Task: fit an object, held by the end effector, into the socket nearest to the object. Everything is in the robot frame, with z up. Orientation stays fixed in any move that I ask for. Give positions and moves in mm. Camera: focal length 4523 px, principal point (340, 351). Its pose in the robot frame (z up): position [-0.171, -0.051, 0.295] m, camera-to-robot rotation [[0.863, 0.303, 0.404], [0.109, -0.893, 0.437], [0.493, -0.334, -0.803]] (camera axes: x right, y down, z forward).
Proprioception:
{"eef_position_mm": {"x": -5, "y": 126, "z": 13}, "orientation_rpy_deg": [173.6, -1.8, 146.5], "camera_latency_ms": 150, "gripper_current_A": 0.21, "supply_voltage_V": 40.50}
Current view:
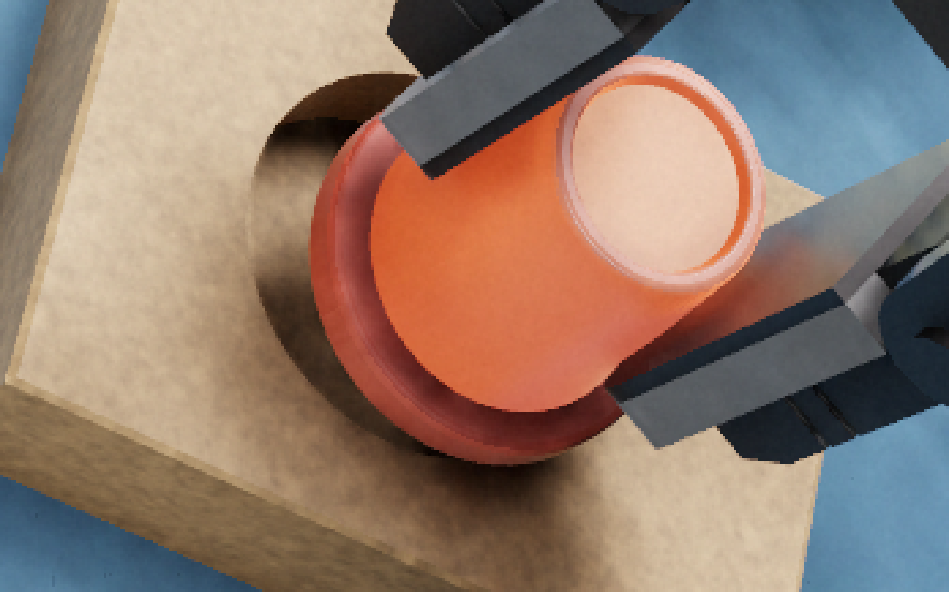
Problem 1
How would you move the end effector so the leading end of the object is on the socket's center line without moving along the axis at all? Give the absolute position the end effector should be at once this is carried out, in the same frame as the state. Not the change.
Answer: {"x": -8, "y": 128, "z": 13}

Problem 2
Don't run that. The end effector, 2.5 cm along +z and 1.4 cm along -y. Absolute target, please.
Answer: {"x": -5, "y": 112, "z": 38}
